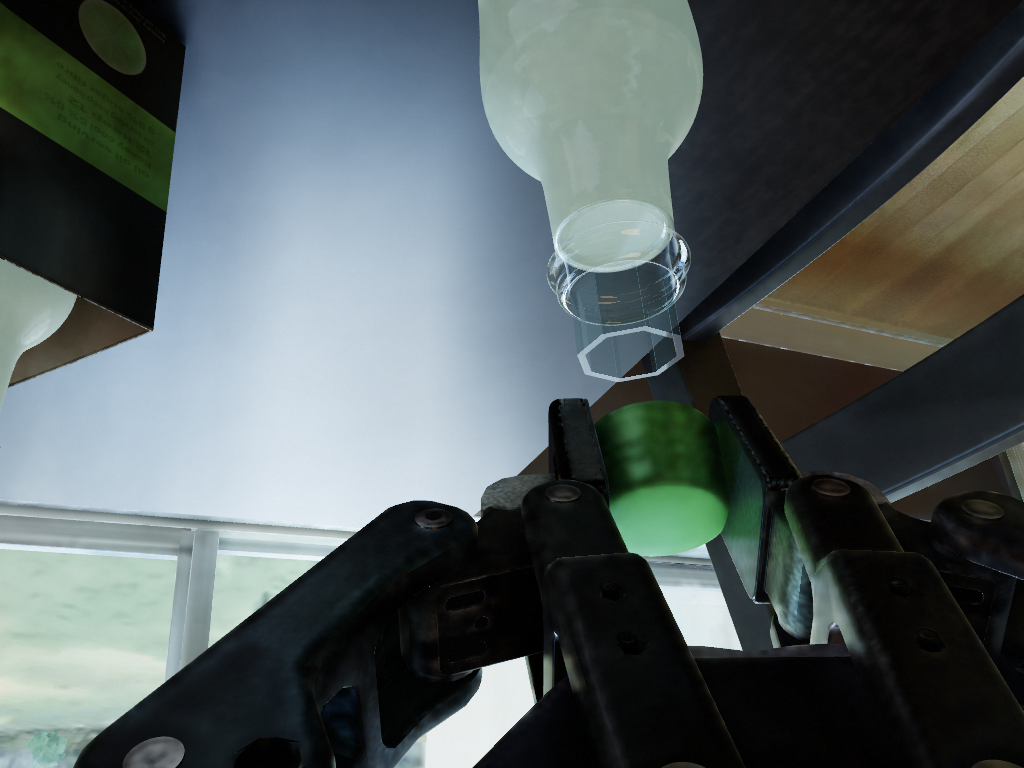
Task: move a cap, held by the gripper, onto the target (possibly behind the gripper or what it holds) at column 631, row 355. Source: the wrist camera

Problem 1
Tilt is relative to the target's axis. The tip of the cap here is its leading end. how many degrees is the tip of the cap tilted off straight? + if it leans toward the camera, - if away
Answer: -14°
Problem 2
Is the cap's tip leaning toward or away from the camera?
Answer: It's leaning away from the camera.
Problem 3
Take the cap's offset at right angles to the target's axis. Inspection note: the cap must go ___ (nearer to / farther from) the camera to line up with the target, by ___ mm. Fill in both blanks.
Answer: Nearer to, 9.8 mm
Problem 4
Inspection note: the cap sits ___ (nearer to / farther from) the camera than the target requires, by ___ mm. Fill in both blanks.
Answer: Farther from, 9.8 mm
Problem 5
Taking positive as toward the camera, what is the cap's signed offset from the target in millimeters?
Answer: -9.8 mm
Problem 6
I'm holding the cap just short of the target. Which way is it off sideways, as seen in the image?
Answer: Right.
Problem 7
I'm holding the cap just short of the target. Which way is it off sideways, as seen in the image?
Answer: Right.
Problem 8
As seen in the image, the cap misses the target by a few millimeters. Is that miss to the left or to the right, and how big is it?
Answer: To the right, 0.9 mm
